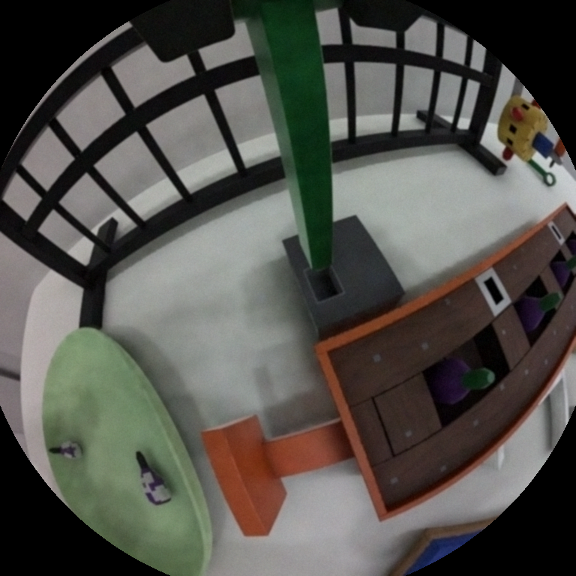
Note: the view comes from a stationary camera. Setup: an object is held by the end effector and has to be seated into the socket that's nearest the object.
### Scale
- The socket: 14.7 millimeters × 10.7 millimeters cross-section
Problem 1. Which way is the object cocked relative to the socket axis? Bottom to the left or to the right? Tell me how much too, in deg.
0°
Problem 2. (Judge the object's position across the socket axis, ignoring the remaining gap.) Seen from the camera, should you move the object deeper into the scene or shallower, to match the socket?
Deeper
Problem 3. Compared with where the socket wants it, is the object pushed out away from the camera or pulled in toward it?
Pulled in
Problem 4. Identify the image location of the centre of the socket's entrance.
[323, 281]
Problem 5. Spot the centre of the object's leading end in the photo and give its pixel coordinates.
[317, 262]
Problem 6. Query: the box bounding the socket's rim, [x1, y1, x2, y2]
[304, 261, 343, 302]
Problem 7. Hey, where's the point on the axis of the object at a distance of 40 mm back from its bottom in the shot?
[300, 133]
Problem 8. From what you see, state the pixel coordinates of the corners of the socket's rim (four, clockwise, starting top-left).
[304, 270], [328, 261], [343, 292], [317, 302]
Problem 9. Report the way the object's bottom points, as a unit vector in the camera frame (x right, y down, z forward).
[0.17, 0.42, 0.89]
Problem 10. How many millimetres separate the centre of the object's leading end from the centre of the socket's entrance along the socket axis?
21 mm
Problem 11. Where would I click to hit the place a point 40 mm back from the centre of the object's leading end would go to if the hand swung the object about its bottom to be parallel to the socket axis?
[298, 134]
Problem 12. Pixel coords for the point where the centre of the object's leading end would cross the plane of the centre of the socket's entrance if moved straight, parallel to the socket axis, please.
[320, 290]
